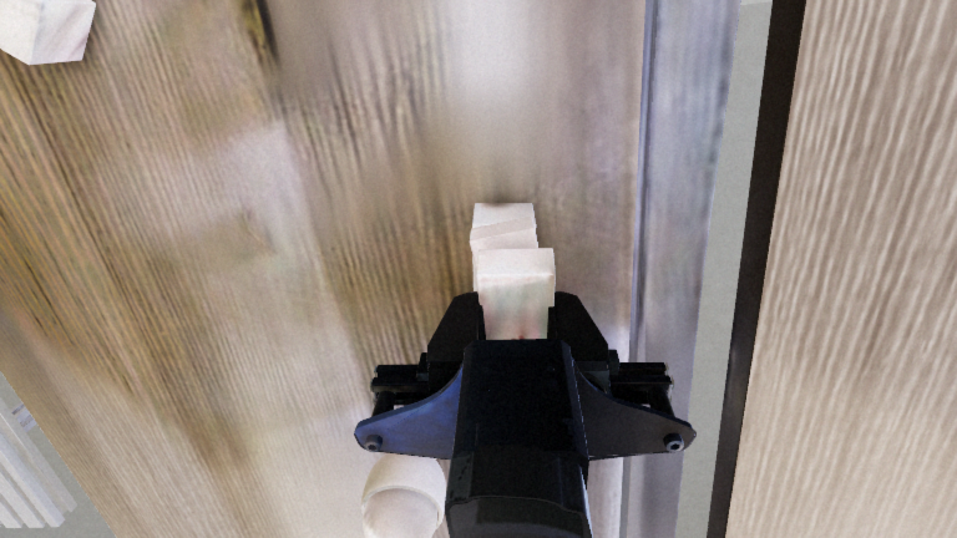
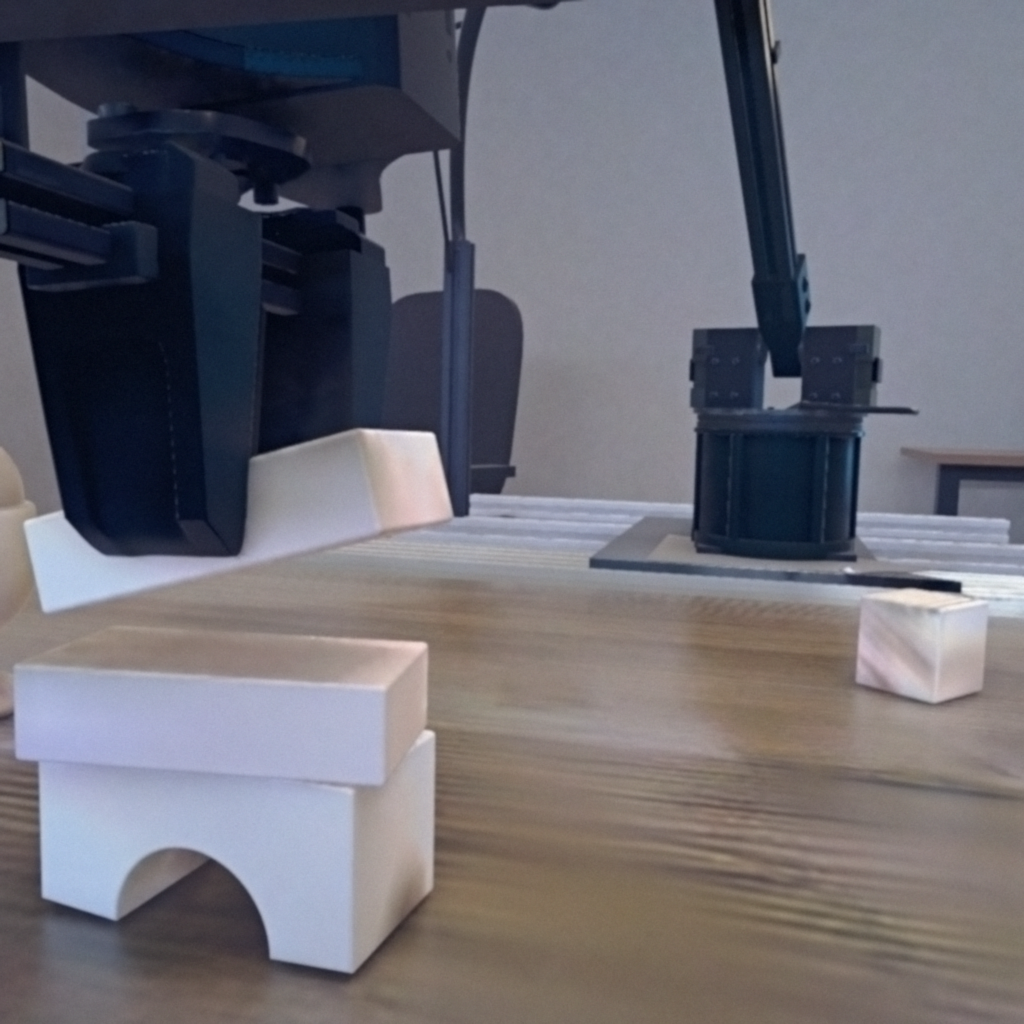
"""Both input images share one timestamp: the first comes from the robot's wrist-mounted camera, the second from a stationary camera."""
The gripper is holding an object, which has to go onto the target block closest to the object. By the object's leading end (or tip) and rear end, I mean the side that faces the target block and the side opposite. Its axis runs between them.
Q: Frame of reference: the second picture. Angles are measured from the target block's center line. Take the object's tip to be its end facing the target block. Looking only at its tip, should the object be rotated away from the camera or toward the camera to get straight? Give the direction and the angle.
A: Away from the camera, 10°

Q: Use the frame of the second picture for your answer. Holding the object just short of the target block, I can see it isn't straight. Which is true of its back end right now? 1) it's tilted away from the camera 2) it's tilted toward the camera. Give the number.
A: 1

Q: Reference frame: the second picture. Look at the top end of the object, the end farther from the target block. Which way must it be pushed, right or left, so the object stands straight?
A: Right

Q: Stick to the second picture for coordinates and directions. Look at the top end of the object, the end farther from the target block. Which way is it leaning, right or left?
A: Left

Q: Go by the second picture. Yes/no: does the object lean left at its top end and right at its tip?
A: yes

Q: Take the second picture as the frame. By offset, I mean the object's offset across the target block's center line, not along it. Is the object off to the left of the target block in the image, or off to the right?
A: It's off to the right.

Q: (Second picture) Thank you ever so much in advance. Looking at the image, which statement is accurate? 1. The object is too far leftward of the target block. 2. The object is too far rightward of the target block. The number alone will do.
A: 2

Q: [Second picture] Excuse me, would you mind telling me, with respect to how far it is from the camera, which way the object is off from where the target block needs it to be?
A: Too near the camera

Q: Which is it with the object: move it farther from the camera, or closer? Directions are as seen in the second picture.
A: Move it farther from the camera, 2.9 mm.

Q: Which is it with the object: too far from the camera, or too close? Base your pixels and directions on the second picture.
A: Too close to the camera, 2.9 mm.
